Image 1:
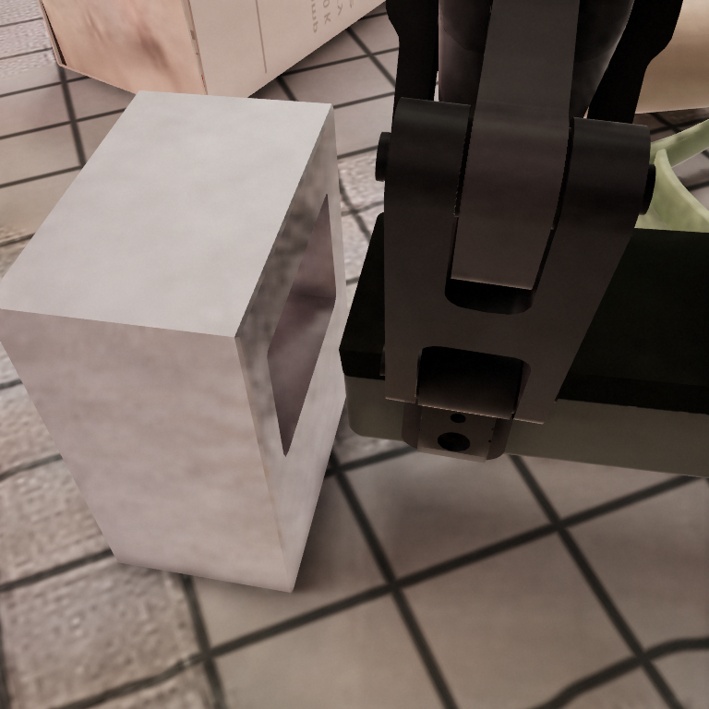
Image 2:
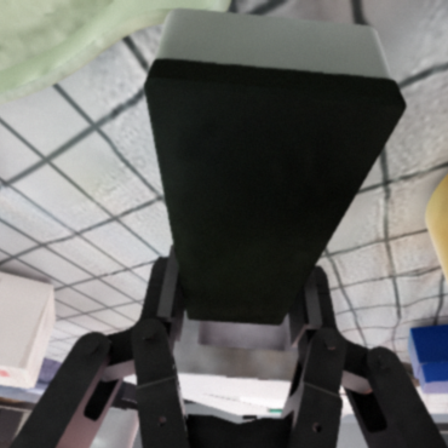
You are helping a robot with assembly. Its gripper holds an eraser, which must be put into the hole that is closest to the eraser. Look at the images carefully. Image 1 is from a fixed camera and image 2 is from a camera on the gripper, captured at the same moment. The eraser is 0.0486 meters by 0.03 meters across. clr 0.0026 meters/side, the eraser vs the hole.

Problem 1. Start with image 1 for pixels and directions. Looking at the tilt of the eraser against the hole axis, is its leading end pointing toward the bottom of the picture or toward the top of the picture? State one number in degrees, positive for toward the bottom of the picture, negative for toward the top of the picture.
1
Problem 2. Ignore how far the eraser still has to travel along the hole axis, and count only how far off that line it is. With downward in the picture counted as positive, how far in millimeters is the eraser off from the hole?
-2 mm
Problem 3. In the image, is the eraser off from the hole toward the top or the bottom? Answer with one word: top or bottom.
top
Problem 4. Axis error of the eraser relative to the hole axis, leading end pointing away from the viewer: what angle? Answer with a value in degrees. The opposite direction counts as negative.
1
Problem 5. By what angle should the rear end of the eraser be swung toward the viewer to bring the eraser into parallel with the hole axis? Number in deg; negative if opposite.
-1
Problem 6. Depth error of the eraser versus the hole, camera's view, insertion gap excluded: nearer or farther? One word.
farther
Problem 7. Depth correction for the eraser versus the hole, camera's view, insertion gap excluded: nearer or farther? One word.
nearer
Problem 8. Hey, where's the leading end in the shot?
(361, 320)
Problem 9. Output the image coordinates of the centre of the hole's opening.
(307, 322)
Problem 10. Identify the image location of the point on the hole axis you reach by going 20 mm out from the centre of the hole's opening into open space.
(393, 332)
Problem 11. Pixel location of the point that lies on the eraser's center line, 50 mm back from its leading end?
(576, 340)
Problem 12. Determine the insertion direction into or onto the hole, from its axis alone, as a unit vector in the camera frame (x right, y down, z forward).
[-0.98, -0.12, 0.17]
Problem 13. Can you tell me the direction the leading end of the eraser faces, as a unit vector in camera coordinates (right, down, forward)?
[-0.98, -0.10, 0.19]
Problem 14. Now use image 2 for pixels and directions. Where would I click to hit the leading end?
(235, 297)
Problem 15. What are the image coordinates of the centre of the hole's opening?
(248, 317)
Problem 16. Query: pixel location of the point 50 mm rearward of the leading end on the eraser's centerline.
(244, 239)
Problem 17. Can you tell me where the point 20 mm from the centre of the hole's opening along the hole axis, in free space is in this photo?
(253, 300)
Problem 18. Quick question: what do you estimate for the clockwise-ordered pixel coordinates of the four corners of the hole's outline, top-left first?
(203, 286), (295, 293), (298, 352), (196, 344)
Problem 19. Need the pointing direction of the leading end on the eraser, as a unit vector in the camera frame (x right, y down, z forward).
[-0.06, 0.47, 0.88]
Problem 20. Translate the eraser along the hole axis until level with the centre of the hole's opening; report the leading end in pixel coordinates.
(233, 306)
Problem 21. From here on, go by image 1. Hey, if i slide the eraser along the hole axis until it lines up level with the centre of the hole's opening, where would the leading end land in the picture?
(317, 315)
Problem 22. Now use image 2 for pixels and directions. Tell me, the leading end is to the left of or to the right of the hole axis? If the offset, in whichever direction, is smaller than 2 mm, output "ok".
left
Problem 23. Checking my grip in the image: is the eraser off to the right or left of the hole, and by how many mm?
Left, 9 mm
